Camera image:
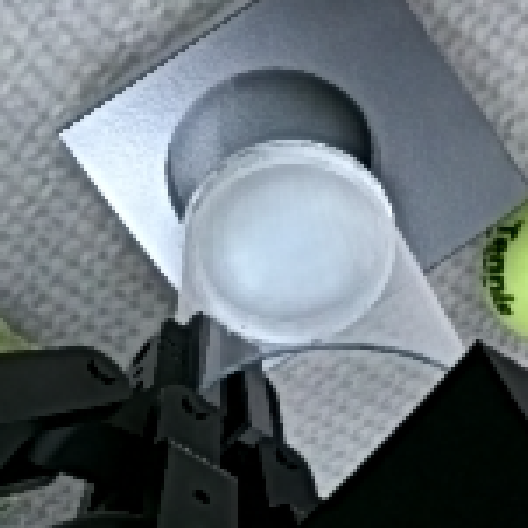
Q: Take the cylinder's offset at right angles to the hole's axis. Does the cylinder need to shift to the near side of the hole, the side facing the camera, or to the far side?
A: near
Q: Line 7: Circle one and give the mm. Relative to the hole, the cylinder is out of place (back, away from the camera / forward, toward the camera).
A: Back, away from the camera, 23.1 mm
